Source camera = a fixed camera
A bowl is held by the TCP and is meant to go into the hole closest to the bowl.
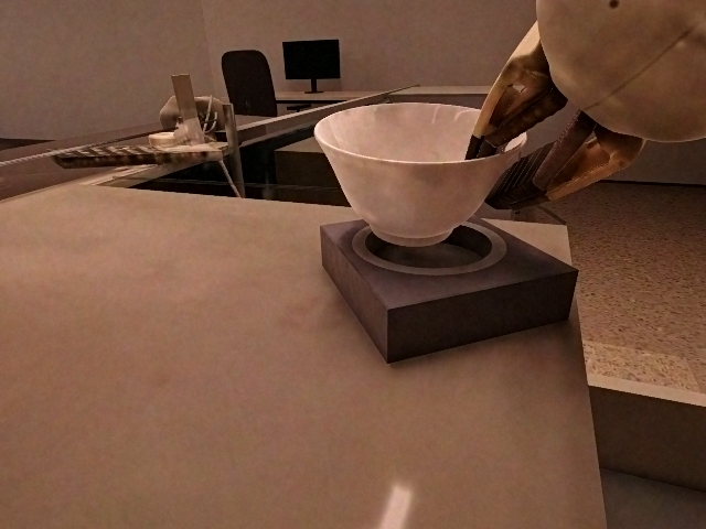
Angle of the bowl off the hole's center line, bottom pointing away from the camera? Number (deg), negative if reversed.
8

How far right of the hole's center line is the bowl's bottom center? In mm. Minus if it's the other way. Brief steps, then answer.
Bottom at (410, 226), hole at (427, 241)
Gap along the axis ≈ 6.2 mm
Pushed straight in, it lands at (410, 234)
Its miss has a component of 17.1 px left
Scale that way ≈ 1.48 px/mm
Offset = 17.1 / 1.48 = 11.6 mm
Final answer: -11.6

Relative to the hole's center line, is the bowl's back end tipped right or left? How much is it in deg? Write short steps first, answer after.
Bottom at (410, 226)
50 mm back along its center line: (415, 155)
If it were straight, that would be at (412, 152)
The difference has a component of 3.0 px right
At about 1.59 px/mm, that's 3.0 / 1.59 = 1.9 mm
Its back end leans asin(1.9 / 50) = 2° that way, so its bottom points left
Final answer: right, 2 deg

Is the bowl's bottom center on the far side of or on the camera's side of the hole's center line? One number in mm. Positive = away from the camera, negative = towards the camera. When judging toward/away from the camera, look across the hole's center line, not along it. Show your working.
Bottom at (410, 226), hole at (427, 241)
Gap along the axis ≈ 6.2 mm
Pushed straight in, it lands at (410, 234)
Its miss has a component of 6.3 px away from the camera
Scale that way ≈ 0.54 px/mm
Offset = 6.3 / 0.54 = 11.7 mm
Final answer: 11.7

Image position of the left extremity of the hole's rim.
(365, 239)

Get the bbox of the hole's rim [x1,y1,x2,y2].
[365, 220, 492, 268]

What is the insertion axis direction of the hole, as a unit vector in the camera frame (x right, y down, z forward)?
[0.03, 0.90, 0.43]

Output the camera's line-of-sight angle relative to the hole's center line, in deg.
68 deg
